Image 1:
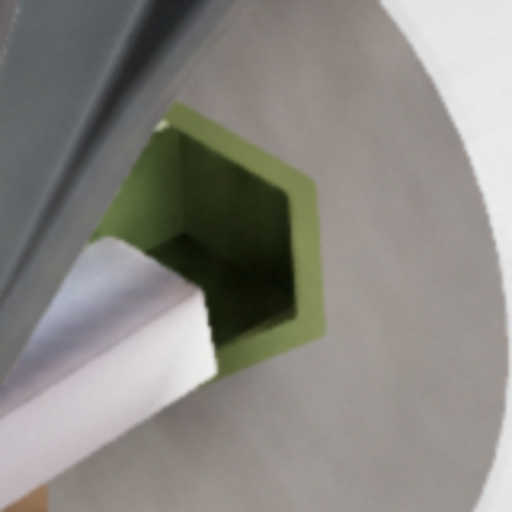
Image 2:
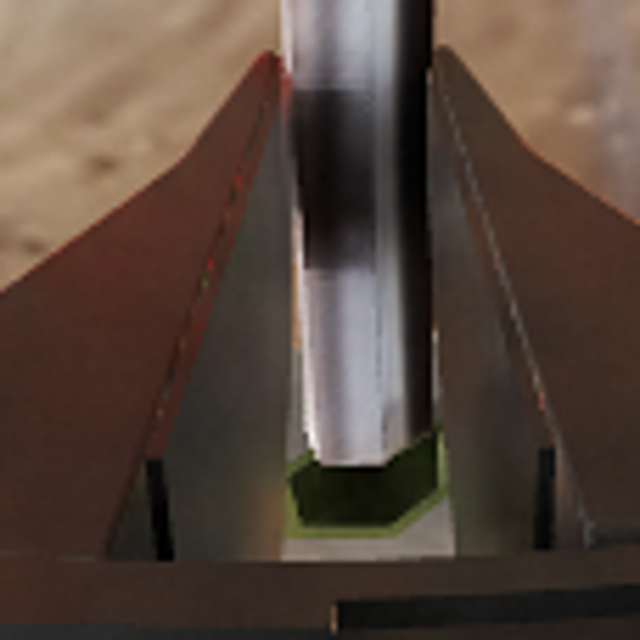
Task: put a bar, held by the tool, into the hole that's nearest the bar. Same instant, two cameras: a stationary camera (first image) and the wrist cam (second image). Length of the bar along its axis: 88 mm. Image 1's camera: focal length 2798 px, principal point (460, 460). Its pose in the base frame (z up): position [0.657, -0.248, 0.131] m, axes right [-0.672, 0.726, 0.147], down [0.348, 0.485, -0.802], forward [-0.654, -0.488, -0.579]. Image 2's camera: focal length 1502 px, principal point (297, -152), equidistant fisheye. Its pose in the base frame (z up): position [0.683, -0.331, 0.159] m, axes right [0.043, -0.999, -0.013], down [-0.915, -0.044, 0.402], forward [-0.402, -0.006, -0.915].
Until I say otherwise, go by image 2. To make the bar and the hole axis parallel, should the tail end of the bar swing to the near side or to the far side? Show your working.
If it were straight, the bar would be seen about 44° from end-on
It's seen about 47° from end-on
Its tail end leans 47 - 44 = 3° to the far side, so its leading end points to the near side
Answer: Near side

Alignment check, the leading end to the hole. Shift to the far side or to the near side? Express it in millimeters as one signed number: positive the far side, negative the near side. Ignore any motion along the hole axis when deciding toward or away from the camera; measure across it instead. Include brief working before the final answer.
Image 2: leading end at (370, 437), hole at (371, 477)
Image 1: leading end at (136, 311), hole at (176, 244)
Let g be the gap along the axis, d the offset away from image 2's camera, and s the offset to the right in image 2
s ≈ 0.1 mm
In image 2 it looks 4.4 mm out along the axis: 0.67 g + 0.74 d = 4.4
In image 1 it looks 2.4 mm across the axis (down is positive): 0.71 d - 0.7 s = 2.4
Solving: g = 2.7 mm, d = 3.5 mm
Answer: -3.5

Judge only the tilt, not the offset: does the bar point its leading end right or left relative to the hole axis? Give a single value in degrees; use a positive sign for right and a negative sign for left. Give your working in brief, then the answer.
Leading end at (370, 437)
50 mm back along its center line: (353, 34)
If it were straight, that would be at (357, 49)
The difference has a component of 3.1 px left
At about 11.04 px/mm, that's 3.1 / 11.04 = 0.3 mm
Its tail end leans asin(0.3 / 50) = 0° that way
Answer: 0
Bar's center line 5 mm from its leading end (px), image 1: (75, 348)
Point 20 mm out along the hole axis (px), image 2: (366, 344)
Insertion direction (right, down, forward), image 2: [0.05, 0.91, 0.40]
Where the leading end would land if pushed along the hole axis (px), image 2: (371, 454)
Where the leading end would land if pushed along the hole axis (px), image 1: (169, 294)
